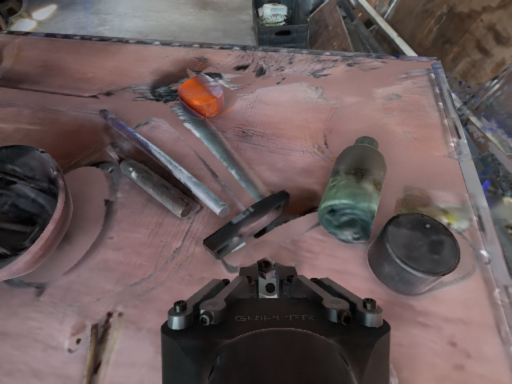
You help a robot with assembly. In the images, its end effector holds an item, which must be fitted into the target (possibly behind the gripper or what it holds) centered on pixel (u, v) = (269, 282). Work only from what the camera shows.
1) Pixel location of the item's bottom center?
x=265, y=272
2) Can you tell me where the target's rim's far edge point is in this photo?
x=270, y=268
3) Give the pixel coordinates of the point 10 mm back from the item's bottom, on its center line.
x=265, y=264
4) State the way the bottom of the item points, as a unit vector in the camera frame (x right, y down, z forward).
[0.01, 0.79, 0.62]
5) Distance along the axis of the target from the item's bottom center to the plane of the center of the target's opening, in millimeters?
Unclear at this size: probably 28 to 56 mm. A closer look would settle it.
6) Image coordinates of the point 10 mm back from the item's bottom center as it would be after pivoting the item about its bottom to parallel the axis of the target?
x=266, y=267
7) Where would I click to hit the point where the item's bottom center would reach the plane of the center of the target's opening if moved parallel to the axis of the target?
x=264, y=286
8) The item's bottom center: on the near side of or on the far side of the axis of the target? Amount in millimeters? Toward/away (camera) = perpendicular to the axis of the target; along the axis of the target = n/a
Near side, 4.1 mm
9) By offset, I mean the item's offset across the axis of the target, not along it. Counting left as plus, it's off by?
3.6 mm
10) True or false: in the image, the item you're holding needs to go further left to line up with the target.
False
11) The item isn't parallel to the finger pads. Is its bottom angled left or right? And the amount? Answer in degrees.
Right, 0.2°
